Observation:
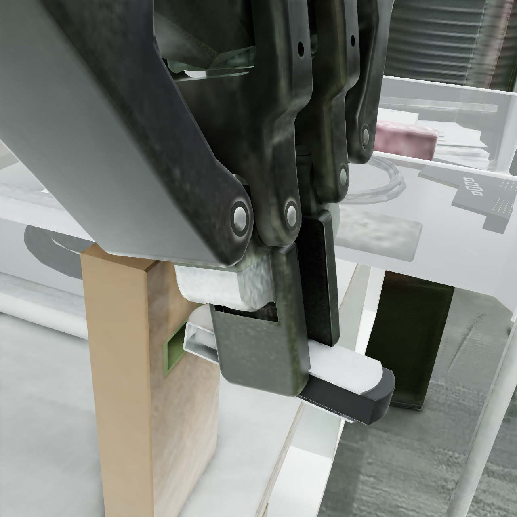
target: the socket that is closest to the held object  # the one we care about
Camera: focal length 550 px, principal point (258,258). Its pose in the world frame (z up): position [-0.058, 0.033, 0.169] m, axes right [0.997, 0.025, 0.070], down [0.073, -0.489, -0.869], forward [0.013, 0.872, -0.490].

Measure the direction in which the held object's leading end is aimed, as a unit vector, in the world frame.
[-0.89, 0.45, 0.02]
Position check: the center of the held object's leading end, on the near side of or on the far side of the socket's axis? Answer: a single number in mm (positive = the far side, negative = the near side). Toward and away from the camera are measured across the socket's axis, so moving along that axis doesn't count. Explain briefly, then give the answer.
Leading end at (191,319), socket at (183,338)
Gap along the axis ≈ 2.1 mm
Pushed straight in, it lands at (184,317)
Its miss has a component of 6.2 px to the near side
Scale that way ≈ 1.36 px/mm
Offset = 6.2 / 1.36 = 4.6 mm
=> -4.6
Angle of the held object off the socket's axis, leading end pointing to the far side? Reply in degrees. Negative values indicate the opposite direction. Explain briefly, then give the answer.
If it were straight, the held object would be seen about 68° from end-on
It's seen about 64° from end-on
Its tail end leans 68 - 64 = 4° to the near side, so its leading end points to the far side
=> +4
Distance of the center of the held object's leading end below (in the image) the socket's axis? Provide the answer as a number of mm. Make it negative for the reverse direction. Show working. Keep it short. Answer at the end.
Leading end at (191,319), socket at (183,338)
Gap along the axis ≈ 2.1 mm
Pushed straight in, it lands at (184,317)
Its miss has a component of 20.2 px toward the top of the picture
Scale that way ≈ 3.66 px/mm
Offset = 20.2 / 3.66 = 5.5 mm
=> -5.5
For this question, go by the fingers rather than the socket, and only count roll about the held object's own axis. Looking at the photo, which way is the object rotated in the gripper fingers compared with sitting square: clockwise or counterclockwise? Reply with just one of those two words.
clockwise
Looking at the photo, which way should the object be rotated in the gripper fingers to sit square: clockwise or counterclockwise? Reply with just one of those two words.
counterclockwise
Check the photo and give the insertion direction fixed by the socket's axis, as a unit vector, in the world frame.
[-0.94, 0.34, 0.00]
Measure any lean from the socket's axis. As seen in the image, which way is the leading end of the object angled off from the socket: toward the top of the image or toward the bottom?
top
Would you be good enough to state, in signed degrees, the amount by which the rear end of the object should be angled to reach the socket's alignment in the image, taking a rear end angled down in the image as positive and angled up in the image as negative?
-5°
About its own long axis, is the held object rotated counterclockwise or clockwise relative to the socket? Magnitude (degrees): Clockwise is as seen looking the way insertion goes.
clockwise, 10°
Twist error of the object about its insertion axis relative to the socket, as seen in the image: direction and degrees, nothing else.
clockwise 10°
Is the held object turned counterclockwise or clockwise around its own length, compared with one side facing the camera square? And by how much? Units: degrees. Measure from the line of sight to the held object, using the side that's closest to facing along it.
counterclockwise, 31°
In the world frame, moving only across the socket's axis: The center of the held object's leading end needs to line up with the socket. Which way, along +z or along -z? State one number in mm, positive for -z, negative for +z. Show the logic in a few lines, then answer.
Move toward the bottom of the picture ≈ 5.5 mm, along [-0.22, -0.61, -0.76]
Move to the far side ≈ 4.6 mm, along [0.26, 0.72, -0.65]
z: 5.5 × -0.76 + 4.6 × -0.65 = -7.2 mm
=> +7.2
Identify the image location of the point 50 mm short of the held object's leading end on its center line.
(365,391)
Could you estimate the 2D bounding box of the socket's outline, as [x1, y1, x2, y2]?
[167, 307, 198, 370]
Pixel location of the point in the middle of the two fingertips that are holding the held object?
(284,361)
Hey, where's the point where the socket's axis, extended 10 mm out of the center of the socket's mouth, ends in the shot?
(216,348)
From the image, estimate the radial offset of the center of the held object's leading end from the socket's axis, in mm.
7.2 mm
